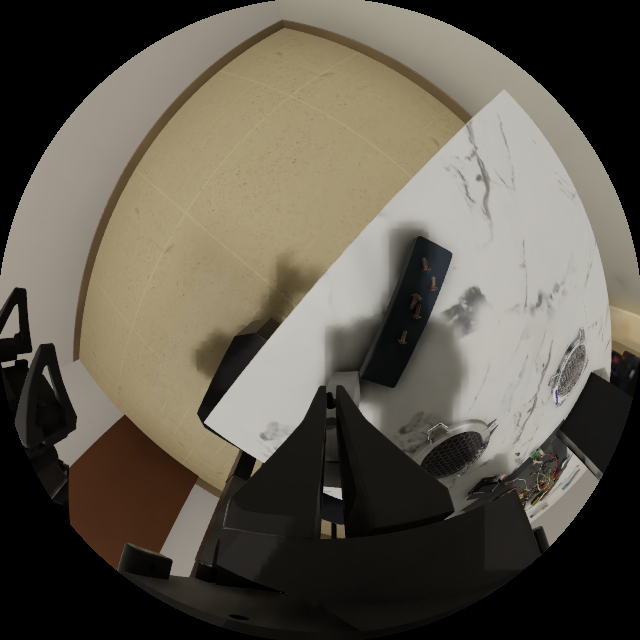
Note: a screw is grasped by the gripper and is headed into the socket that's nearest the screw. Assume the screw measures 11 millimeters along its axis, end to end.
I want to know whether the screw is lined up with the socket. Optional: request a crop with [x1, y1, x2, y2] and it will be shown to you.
[300, 370, 400, 470]
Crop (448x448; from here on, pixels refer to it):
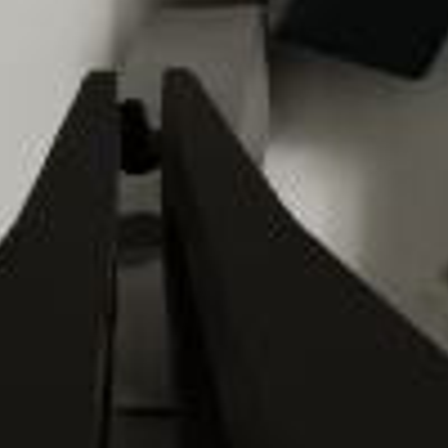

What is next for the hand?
Tilt the screw's tail end 19° farther from the camera, pivoting on its leading end. Move the screw 0.003 m left and 0.007 m farther from the camera. Then push it straight in.
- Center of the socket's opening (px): [131, 238]
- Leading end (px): [140, 157]
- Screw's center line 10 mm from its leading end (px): [130, 107]
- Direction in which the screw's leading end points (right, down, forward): [0.15, 0.82, 0.56]
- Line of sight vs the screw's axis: 34°
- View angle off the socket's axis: 49°

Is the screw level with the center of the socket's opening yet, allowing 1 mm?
No
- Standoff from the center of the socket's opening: 0.019 m
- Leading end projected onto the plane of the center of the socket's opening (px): [158, 271]
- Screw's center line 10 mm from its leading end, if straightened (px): [129, 87]
